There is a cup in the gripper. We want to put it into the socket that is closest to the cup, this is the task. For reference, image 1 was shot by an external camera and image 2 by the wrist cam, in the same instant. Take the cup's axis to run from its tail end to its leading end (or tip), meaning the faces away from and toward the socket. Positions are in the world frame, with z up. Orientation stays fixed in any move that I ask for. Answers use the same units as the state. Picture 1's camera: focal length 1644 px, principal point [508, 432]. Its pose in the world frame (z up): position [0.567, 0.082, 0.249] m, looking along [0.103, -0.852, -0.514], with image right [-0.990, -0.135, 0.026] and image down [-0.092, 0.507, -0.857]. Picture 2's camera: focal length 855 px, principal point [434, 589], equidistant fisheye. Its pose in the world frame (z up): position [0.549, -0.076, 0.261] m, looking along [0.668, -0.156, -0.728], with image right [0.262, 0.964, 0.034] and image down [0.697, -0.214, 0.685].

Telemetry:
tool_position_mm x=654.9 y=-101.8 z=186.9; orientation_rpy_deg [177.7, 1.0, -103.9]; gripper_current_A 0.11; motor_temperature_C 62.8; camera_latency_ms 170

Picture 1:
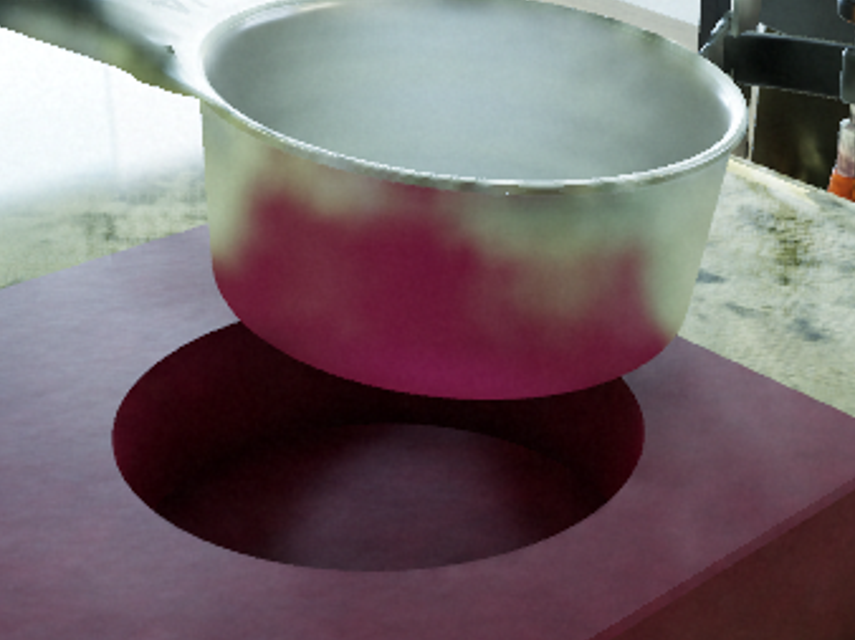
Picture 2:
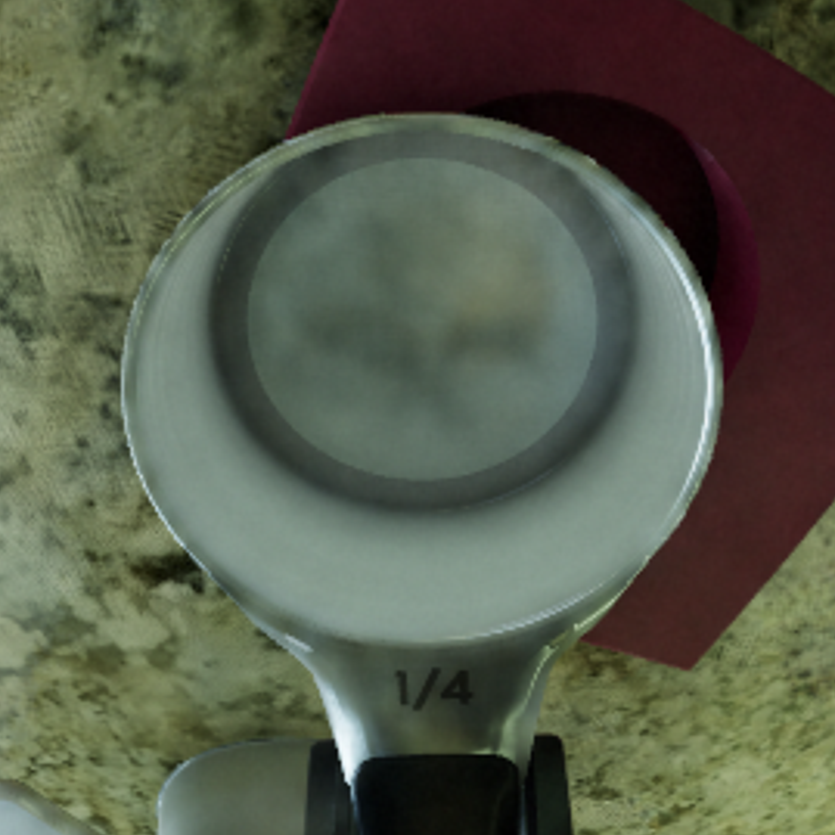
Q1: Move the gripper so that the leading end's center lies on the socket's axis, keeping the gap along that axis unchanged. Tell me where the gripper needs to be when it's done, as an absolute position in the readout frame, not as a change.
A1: x=659.7 y=-84.9 z=186.9
